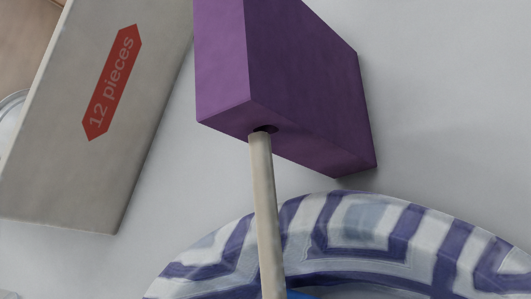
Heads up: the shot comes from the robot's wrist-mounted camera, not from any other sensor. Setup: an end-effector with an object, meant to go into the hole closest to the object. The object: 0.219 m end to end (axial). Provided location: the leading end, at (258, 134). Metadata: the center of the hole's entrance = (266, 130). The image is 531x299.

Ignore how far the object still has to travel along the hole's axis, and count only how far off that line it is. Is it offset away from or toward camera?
Toward

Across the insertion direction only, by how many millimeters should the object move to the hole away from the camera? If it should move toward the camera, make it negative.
+3.3 mm

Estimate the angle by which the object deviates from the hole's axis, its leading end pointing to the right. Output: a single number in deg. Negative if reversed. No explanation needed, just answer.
-1

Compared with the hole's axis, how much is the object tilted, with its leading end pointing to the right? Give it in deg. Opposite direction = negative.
-1

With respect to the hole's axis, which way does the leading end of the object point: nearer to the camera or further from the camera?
nearer

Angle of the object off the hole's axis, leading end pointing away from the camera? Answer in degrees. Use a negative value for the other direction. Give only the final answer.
-4
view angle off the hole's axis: 66°
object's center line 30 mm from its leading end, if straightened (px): (268, 254)
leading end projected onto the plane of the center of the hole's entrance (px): (258, 125)
